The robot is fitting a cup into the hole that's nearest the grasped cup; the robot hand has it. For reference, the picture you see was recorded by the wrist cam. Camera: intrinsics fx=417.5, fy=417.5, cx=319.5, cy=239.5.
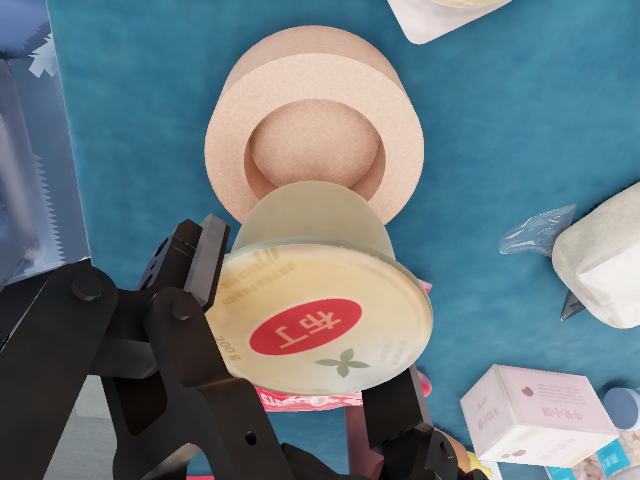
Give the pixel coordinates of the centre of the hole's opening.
[315, 167]
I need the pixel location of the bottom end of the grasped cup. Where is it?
[314, 234]
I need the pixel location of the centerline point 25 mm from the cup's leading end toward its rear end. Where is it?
[312, 278]
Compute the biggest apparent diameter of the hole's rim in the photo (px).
142 px
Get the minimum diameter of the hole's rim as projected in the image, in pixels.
124 px
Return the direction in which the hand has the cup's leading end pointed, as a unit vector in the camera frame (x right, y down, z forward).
[0.02, -0.65, 0.76]
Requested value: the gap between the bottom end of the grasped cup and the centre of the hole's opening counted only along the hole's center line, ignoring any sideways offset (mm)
32.1 mm
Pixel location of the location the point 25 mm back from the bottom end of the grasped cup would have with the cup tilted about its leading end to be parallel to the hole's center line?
[315, 278]
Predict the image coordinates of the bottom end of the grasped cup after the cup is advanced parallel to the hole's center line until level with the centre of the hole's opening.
[313, 190]
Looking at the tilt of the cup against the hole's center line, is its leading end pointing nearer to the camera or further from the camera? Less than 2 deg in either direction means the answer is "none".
none
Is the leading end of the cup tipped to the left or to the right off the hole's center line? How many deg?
right, 3 deg
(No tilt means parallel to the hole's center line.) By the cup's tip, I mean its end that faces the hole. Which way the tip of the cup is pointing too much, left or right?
It points too much to the right.
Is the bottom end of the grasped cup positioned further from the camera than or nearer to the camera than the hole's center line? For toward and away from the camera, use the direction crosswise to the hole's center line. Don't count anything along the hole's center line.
further
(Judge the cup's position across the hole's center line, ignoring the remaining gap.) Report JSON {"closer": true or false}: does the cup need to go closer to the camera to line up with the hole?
{"closer": true}
